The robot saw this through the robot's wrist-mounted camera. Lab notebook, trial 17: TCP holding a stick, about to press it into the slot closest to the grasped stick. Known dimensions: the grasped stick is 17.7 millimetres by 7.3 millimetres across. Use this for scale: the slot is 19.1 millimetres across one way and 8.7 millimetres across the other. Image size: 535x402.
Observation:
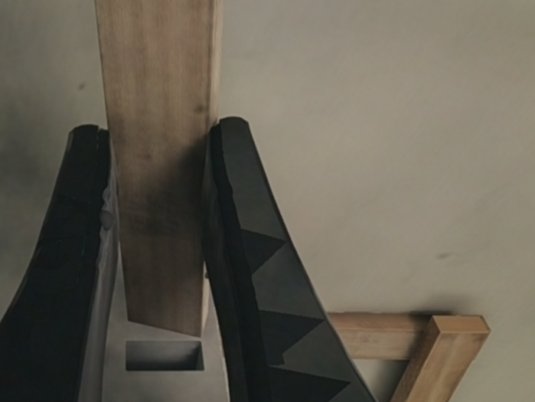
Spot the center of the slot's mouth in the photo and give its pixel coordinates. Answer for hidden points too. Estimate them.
(164, 355)
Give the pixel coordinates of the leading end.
(168, 317)
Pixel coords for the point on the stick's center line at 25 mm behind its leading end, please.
(166, 250)
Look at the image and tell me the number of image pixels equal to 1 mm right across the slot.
4.1
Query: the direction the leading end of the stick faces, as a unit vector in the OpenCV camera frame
[0.00, 0.75, 0.66]
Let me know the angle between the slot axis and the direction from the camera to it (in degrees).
37
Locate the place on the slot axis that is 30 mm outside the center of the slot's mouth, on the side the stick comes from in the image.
(176, 270)
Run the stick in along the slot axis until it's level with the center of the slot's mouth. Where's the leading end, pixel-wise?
(162, 355)
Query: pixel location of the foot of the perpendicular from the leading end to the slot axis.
(169, 317)
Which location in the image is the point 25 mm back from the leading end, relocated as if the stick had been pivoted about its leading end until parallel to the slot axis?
(178, 238)
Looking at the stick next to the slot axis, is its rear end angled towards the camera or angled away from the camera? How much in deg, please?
8° towards
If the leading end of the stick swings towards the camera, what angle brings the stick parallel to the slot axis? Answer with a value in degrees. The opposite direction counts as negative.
8
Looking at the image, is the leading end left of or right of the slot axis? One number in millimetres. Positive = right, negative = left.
0
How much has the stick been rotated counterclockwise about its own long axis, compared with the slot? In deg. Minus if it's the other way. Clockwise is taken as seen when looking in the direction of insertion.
-18
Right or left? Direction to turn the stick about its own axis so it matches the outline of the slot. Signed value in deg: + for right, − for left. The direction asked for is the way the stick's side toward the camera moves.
18
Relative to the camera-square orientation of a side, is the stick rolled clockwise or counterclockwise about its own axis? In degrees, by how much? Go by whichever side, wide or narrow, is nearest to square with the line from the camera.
16° clockwise
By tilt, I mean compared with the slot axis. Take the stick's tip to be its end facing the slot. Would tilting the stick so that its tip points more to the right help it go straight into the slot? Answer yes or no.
no
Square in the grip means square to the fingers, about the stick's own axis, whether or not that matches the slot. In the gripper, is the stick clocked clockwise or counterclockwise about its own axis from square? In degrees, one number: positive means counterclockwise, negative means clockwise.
-16
